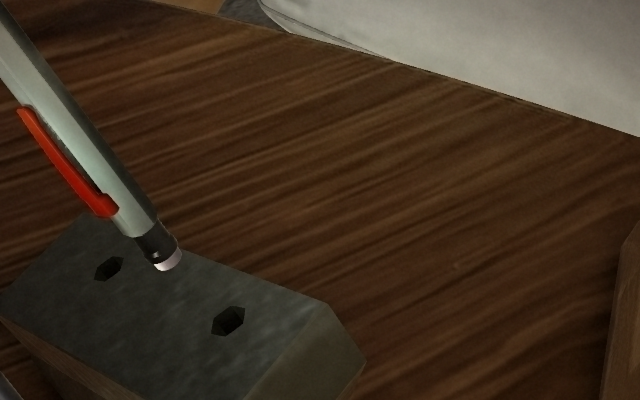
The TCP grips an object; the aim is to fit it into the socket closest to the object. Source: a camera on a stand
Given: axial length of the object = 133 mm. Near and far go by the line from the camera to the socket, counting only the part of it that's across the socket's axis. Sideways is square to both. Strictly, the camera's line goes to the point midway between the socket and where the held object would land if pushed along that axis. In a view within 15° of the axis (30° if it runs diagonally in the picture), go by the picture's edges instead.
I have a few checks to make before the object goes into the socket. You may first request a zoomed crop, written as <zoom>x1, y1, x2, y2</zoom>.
<zoom>80, 180, 300, 400</zoom>
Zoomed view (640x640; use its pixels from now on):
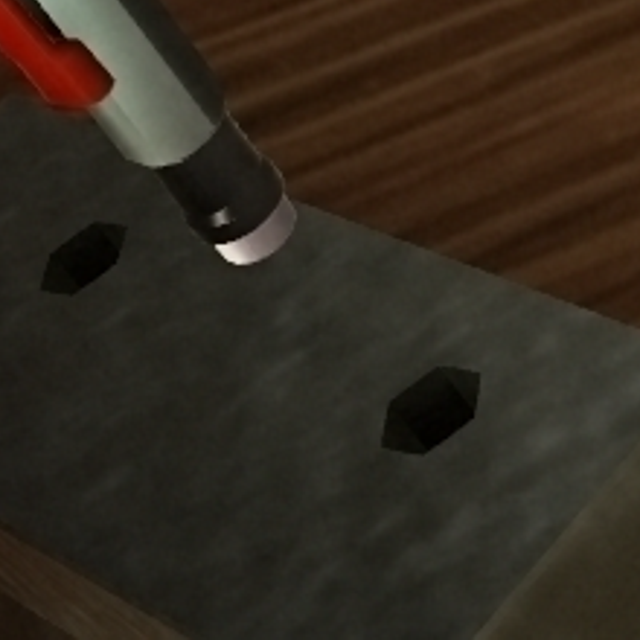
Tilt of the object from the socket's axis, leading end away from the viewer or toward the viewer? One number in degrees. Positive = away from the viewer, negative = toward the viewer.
0
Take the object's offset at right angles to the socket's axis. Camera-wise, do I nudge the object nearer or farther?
nearer
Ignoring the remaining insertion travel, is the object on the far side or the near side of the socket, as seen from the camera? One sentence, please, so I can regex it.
It is on the far side.
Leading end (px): (262, 236)
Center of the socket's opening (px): (431, 409)
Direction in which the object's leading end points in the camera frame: [0.44, 0.70, 0.56]
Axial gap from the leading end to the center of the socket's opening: 20.9 mm
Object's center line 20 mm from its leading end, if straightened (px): (116, 49)
